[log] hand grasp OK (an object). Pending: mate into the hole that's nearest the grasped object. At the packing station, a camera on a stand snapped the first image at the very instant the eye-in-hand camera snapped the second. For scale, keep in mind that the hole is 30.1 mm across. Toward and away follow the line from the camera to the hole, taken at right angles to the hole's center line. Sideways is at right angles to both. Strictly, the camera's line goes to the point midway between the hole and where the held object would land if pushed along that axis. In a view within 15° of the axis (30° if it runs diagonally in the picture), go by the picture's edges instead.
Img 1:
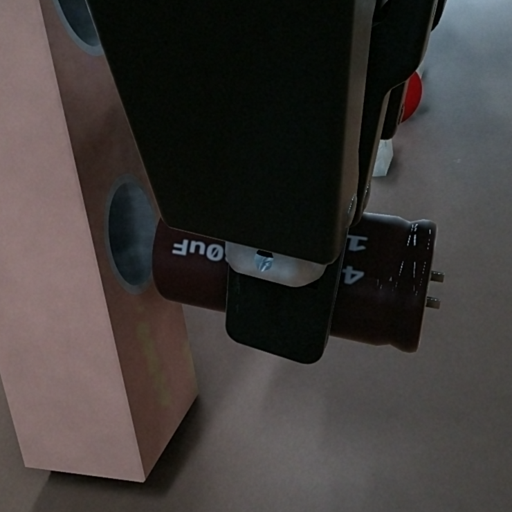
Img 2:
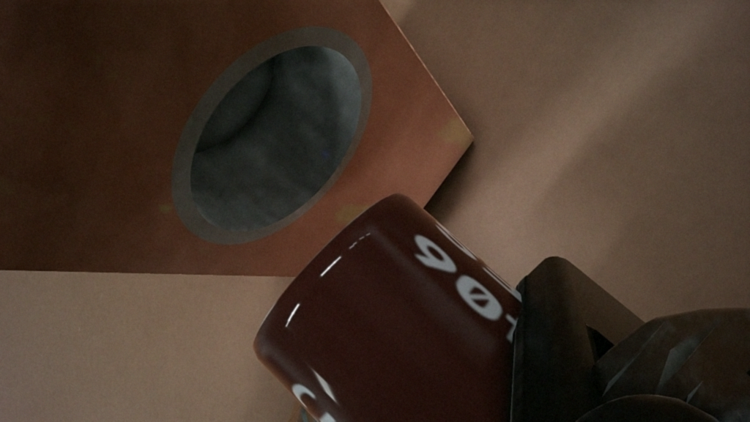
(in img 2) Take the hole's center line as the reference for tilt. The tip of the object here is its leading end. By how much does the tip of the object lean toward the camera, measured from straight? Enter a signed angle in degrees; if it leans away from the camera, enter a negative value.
13°
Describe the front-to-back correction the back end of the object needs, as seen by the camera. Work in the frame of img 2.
Leaning toward the camera
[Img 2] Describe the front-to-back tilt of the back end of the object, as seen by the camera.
Leaning away from the camera
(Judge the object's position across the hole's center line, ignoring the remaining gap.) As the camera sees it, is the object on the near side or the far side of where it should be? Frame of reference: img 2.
the far side
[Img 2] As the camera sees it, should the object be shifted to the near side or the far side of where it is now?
the near side
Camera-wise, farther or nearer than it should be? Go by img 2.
Farther
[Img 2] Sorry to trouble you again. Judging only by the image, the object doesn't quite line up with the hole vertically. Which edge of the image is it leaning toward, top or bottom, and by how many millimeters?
Bottom, 8.8 mm
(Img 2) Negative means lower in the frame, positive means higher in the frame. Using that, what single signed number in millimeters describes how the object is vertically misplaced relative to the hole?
-8.8 mm
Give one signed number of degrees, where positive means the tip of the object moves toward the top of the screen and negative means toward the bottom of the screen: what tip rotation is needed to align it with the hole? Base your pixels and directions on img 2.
-2
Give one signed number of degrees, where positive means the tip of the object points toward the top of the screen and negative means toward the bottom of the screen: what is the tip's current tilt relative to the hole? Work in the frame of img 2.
2
